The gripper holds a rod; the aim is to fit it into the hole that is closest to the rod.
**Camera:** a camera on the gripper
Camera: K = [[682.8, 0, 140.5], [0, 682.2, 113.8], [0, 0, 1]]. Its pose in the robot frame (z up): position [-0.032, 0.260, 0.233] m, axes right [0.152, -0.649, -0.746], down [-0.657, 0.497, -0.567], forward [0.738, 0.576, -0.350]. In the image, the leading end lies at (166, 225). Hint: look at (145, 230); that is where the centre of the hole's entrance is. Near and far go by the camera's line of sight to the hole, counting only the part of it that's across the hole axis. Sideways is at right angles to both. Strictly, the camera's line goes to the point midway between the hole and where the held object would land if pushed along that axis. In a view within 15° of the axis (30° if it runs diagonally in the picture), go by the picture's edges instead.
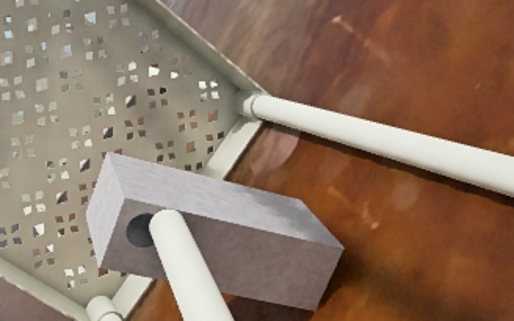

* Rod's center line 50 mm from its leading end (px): (194, 288)
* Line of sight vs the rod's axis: 30°
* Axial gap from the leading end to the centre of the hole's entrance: 0.2 mm
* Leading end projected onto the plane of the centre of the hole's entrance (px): (166, 225)
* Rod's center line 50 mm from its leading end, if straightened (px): (196, 289)
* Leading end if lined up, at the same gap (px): (145, 230)

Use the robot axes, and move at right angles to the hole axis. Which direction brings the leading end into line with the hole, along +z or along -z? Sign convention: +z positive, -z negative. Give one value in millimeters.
+6.2

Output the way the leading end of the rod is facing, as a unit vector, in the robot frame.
[0.87, 0.49, -0.02]

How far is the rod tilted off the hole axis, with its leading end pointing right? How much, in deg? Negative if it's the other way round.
+1

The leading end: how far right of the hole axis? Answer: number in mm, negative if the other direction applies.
+9.7

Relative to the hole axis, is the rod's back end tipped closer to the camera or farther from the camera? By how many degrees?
Closer, 1°
